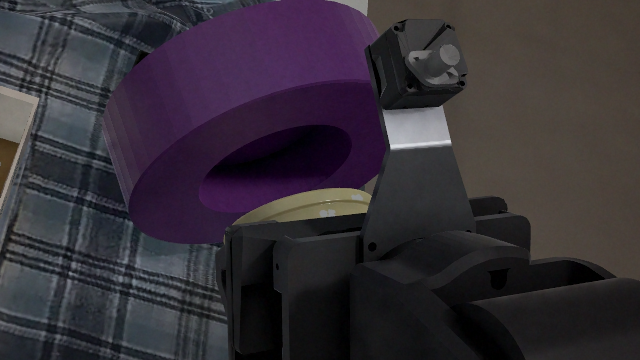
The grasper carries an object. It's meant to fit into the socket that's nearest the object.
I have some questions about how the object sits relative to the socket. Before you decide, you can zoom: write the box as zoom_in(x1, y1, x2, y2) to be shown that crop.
zoom_in(150, 30, 450, 330)
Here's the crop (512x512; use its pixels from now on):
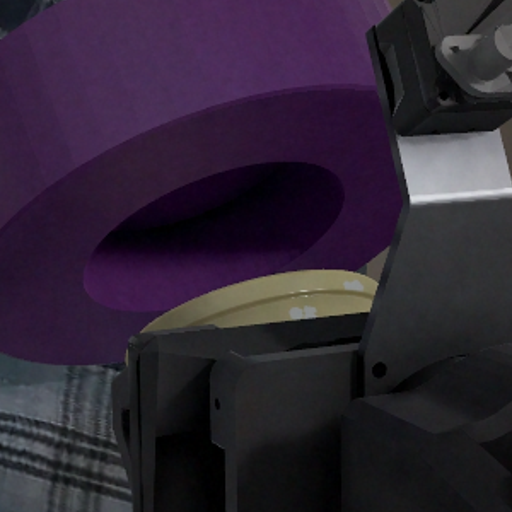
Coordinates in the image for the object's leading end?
(254, 324)
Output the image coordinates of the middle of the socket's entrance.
(215, 240)
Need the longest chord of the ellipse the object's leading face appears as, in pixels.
266
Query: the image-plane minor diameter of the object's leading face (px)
86
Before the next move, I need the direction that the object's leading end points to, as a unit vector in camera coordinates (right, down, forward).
[-0.26, -0.90, 0.36]
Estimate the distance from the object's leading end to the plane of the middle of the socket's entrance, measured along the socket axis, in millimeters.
34
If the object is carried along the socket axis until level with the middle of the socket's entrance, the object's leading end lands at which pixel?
(211, 218)
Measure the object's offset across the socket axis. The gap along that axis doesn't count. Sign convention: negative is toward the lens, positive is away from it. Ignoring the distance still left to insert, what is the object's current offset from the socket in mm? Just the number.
-14
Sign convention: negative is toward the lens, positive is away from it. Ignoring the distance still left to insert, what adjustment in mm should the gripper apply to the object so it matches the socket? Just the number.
14
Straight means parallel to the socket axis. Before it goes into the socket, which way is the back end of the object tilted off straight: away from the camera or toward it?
The back end is tilted 2.7° away from the camera.
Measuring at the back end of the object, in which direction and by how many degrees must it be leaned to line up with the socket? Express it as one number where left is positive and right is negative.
-6.3°
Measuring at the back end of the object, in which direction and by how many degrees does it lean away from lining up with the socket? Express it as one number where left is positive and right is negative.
+6.3°
